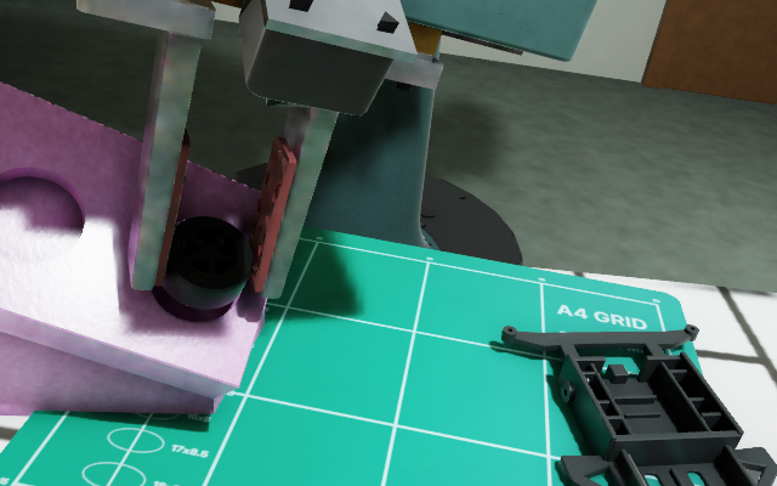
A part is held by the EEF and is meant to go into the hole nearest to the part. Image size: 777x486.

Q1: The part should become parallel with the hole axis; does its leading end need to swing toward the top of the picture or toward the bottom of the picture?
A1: Up

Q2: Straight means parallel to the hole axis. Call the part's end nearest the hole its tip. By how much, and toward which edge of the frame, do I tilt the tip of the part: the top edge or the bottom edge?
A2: 16° toward the top edge

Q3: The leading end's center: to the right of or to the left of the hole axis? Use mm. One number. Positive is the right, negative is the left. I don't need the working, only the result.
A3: 0

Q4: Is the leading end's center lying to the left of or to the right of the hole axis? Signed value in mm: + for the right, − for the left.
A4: 0

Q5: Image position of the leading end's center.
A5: [201, 272]

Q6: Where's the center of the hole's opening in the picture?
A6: [197, 276]

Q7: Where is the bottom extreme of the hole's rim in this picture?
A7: [193, 322]

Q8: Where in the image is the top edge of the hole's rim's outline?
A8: [201, 231]

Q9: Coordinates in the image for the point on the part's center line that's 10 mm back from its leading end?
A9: [209, 253]

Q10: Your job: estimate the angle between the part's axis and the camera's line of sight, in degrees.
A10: 33

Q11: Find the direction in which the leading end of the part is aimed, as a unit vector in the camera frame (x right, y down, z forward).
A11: [-0.42, 0.54, 0.73]

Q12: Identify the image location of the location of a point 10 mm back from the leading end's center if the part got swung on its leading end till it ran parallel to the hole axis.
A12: [209, 263]

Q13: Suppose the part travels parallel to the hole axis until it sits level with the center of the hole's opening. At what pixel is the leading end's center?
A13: [198, 275]
